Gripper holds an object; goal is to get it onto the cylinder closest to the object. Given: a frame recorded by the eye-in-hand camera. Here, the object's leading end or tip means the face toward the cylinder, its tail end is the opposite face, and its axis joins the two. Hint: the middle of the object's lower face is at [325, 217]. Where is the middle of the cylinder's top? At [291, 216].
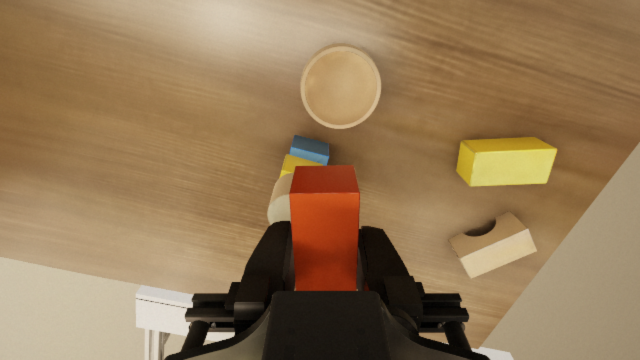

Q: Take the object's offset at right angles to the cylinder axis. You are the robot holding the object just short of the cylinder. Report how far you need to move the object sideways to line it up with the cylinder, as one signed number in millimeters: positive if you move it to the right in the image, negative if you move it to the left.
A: -18.8 mm
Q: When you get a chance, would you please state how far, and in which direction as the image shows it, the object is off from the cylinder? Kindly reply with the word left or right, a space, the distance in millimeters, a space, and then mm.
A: right 18.8 mm
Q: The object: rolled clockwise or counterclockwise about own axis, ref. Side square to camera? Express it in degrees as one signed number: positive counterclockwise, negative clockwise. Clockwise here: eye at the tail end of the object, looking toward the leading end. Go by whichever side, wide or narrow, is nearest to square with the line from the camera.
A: -0.5
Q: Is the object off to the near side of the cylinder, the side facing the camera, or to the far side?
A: near
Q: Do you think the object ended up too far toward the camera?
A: Yes
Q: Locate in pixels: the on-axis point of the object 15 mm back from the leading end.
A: [325, 234]
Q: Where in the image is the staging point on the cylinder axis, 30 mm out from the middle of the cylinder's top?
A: [286, 248]
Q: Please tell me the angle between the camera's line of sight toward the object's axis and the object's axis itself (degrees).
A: 32.3
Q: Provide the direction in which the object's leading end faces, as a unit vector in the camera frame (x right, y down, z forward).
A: [0.00, -0.42, 0.91]
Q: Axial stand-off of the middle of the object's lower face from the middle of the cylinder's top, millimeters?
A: 16.5 mm
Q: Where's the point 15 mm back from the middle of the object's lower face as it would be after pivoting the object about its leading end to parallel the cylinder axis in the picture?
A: [325, 235]
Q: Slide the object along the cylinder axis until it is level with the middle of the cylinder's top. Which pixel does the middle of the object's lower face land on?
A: [325, 202]
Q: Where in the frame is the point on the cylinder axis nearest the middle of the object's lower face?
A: [289, 232]
